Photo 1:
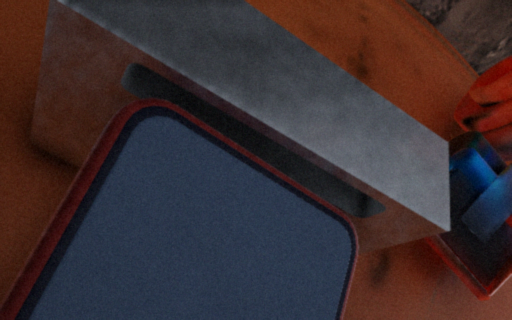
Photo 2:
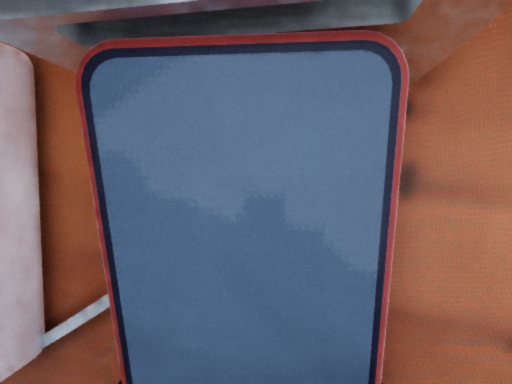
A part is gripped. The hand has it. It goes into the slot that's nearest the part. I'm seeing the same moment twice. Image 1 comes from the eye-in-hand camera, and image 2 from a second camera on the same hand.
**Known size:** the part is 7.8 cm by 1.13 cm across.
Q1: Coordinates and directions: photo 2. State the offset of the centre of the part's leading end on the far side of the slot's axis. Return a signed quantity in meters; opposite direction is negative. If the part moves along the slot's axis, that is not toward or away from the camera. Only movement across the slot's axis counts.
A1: +0.0045
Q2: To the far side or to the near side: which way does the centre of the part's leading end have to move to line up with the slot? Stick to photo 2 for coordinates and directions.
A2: Near side
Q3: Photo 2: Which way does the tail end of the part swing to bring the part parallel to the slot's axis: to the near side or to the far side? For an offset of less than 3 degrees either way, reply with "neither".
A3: Near side
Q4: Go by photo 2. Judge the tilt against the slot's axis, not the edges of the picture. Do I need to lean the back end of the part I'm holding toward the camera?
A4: Yes.
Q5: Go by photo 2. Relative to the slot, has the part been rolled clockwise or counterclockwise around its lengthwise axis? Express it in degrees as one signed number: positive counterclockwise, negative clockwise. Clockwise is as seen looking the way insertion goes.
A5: -7
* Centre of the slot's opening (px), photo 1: [265, 152]
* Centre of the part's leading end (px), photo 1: [260, 165]
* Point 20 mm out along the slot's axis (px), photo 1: [245, 220]
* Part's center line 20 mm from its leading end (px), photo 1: [234, 233]
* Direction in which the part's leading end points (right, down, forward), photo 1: [0.33, -0.85, 0.40]
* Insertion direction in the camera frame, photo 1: [0.24, -0.81, 0.54]
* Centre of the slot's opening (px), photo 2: [225, 24]
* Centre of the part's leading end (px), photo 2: [238, 37]
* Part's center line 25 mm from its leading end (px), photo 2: [241, 144]
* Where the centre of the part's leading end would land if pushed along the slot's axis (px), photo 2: [238, 33]
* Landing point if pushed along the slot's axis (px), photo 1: [260, 162]
